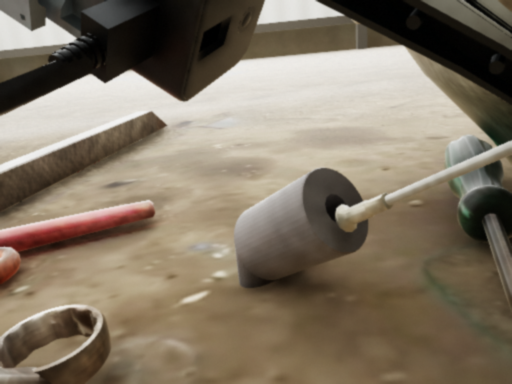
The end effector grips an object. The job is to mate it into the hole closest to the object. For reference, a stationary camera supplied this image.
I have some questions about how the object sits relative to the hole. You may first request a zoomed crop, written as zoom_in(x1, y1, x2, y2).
zoom_in(320, 170, 430, 280)
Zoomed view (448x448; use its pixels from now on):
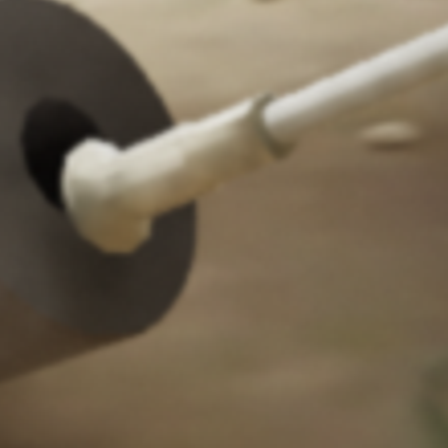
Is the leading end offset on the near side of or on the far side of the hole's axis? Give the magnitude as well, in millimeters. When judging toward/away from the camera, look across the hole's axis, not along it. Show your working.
Leading end at (89, 204), hole at (69, 158)
Gap along the axis ≈ 1.7 mm
Pushed straight in, it lands at (74, 211)
Its miss has a component of 18.4 px to the near side
Scale that way ≈ 8.0 px/mm
Offset = 18.4 / 8.0 = 2.3 mm
Answer: near side, 2.3 mm
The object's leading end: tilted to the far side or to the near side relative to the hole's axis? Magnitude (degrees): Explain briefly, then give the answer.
Leading end at (89, 204)
20 mm back along its center line: (293, 117)
If it were straight, that would be at (290, 116)
The difference has a component of 2.4 px to the far side
At about 7.88 px/mm, that's 2.4 / 7.88 = 0.3 mm
Its rear end leans asin(0.3 / 20) = 1° that way, so its leading end points to the near side
Answer: near side, 1°
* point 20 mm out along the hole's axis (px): (262, 66)
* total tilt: 1°
